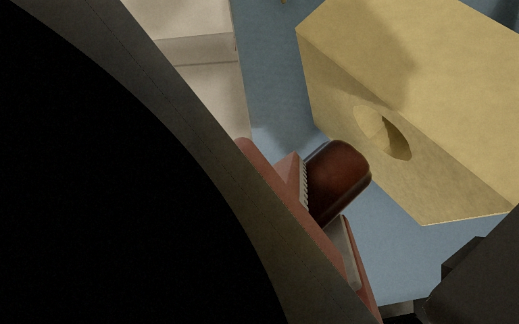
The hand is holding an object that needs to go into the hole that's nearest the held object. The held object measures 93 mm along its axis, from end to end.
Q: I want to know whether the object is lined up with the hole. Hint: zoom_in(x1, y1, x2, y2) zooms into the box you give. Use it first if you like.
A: zoom_in(260, 60, 420, 220)
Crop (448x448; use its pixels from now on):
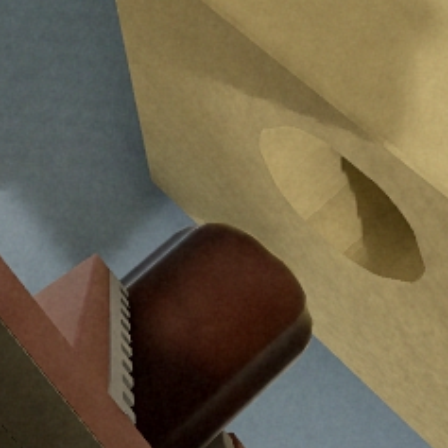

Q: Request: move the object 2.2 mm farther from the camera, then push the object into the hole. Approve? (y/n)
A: No. That move goes the wrong way. Tilt the object's back end 11.4° farther from the camera, pivoting on its leading end. Move the object 2.2 mm closer to the camera. Then slide it straight in.
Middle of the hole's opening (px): [336, 205]
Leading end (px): [259, 272]
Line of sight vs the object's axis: 65.6°
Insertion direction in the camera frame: [0.75, -0.67, -0.02]
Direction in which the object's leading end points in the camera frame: [0.76, -0.63, 0.17]
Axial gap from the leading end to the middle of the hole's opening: 14.8 mm
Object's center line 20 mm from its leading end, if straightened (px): [162, 358]
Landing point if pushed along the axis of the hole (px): [332, 208]
